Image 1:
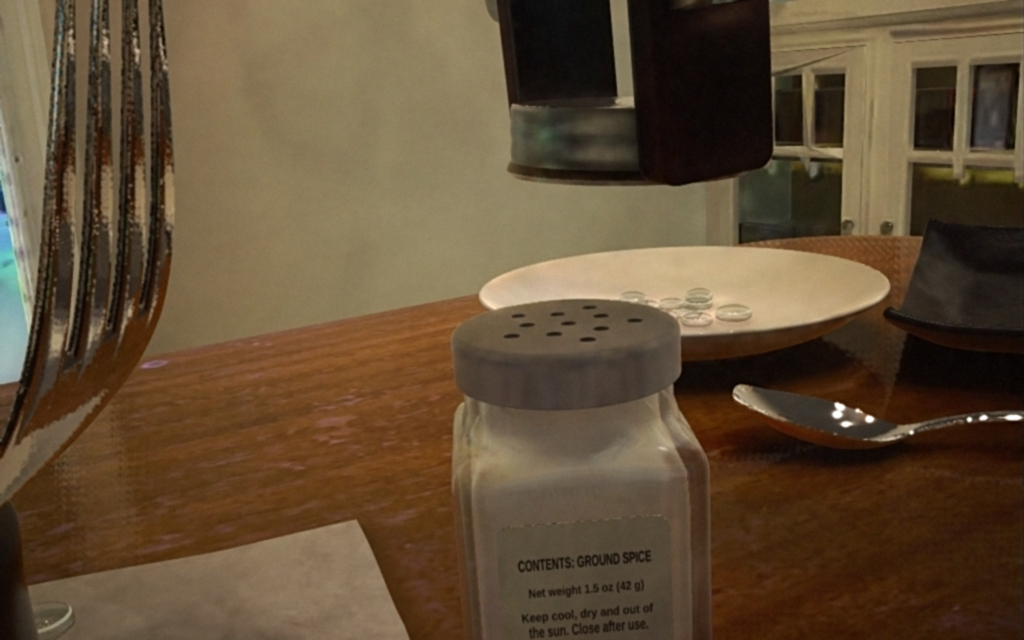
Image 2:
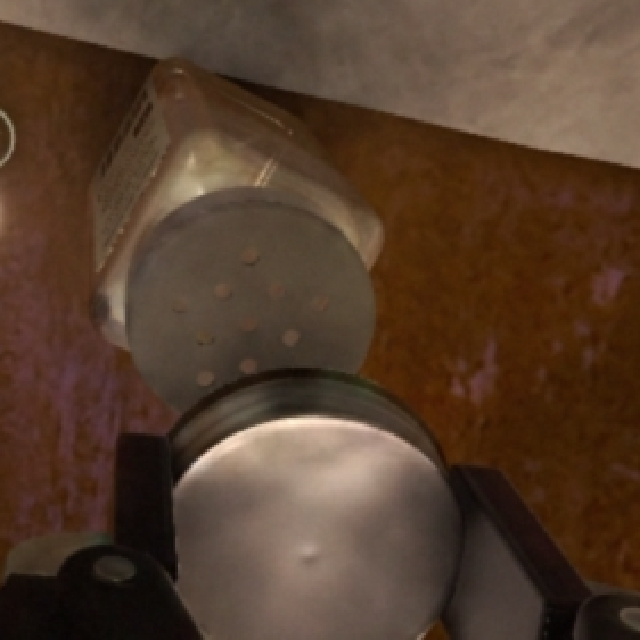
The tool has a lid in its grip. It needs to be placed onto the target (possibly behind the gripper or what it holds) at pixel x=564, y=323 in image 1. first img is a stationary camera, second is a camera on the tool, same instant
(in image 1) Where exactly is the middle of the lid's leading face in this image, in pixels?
(626, 171)

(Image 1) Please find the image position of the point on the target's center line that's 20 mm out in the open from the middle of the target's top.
(558, 211)

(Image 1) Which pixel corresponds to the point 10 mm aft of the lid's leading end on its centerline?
(627, 115)

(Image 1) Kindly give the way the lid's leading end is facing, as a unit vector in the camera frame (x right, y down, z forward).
[0.02, 0.97, 0.26]

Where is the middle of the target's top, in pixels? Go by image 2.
(251, 321)

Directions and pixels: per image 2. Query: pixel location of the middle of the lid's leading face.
(296, 501)

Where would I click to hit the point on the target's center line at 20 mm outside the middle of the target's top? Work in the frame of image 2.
(270, 375)

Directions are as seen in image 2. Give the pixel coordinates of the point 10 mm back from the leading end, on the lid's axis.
(306, 542)

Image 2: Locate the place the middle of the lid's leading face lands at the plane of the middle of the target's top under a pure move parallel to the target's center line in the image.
(270, 421)

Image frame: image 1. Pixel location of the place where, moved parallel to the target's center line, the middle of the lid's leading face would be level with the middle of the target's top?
(631, 302)

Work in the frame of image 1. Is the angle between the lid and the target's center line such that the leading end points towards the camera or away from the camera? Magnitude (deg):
0 degrees

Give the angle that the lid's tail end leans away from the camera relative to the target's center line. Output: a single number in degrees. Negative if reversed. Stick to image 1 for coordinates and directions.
0

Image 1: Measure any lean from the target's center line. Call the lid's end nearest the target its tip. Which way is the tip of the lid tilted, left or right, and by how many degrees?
Left, 2 degrees

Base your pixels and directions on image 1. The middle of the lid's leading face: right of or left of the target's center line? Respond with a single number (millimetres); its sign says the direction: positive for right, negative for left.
12.4

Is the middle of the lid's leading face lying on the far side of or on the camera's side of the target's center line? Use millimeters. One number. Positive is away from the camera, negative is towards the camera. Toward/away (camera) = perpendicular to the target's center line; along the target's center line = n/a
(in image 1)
13.2

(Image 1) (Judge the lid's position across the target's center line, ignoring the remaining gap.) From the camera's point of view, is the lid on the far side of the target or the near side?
The far side

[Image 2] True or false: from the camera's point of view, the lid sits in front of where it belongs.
False

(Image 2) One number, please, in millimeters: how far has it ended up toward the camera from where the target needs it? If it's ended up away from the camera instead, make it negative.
-18.0 mm
